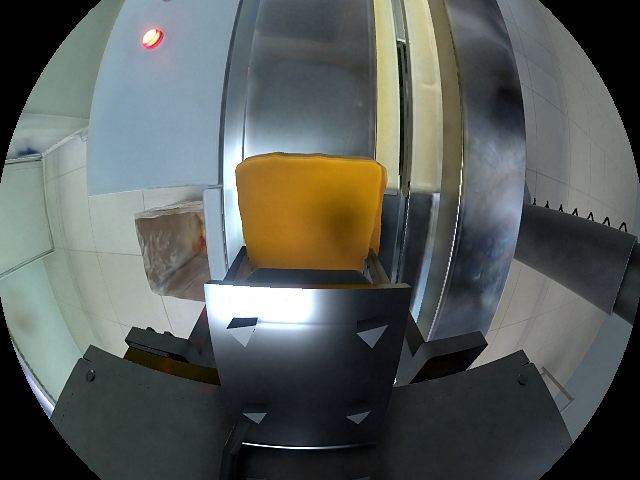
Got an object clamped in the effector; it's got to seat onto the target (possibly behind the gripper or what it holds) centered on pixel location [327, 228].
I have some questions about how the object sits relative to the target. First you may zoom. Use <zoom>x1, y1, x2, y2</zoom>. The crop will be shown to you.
<zoom>180, 50, 430, 300</zoom>
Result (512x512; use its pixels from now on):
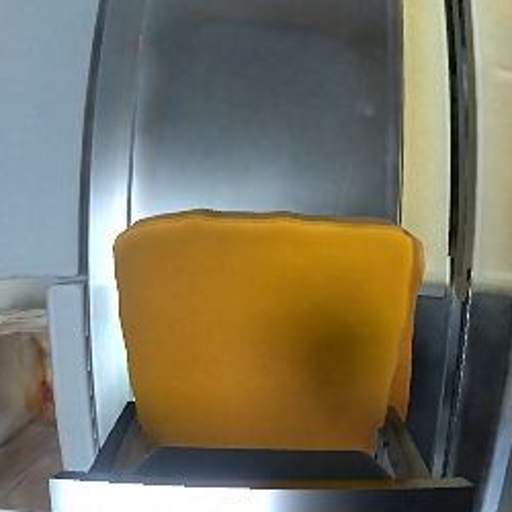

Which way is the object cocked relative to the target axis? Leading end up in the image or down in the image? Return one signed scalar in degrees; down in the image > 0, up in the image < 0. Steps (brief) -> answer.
Leading end at (260, 361)
10 mm back along its center line: (259, 379)
If it were straight, that would be at (259, 369)
The difference has a component of 9.7 px down in the image
At about 3.86 px/mm, that's 9.7 / 3.86 = 2.5 mm
Its back end leans asin(2.5 / 10) = 14° that way, so its leading end points up in the image
Answer: -14

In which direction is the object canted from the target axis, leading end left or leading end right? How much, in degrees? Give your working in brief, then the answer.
Leading end at (260, 361)
10 mm back along its center line: (259, 379)
If it were straight, that would be at (259, 369)
The difference has a component of 0.1 px right
At about 3.98 px/mm, that's 0.1 / 3.98 = 0.0 mm
Its back end leans asin(0.0 / 10) = 0° that way
Answer: 0°

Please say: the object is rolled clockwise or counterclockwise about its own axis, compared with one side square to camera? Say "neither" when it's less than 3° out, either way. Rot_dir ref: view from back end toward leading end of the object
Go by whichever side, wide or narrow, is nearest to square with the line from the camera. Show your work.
Across its leading end, its midline runs from (138, 357) to (382, 366)
Square to the camera, that would run from (138, 358) to (382, 365)
So it's rolled about 0°
Answer: neither

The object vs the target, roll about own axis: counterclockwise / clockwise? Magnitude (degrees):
counterclockwise, 1°

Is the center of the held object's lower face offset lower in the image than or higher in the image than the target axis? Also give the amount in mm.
higher, 6.2 mm

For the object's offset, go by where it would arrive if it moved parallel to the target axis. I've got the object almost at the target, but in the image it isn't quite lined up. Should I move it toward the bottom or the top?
bottom
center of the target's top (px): (301, 365)
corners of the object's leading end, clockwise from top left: (128, 208), (404, 220), (360, 477), (151, 470)
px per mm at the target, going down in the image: 3.1
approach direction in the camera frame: [-0.03, -0.27, 0.96]
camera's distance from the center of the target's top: 14.6 cm
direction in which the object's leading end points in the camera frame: [-0.04, -0.51, 0.86]

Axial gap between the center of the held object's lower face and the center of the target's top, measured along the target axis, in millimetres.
Hard to tell from nearly end-on: about 12 to 27 mm. A side view would settle it.
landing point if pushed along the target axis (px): (261, 346)
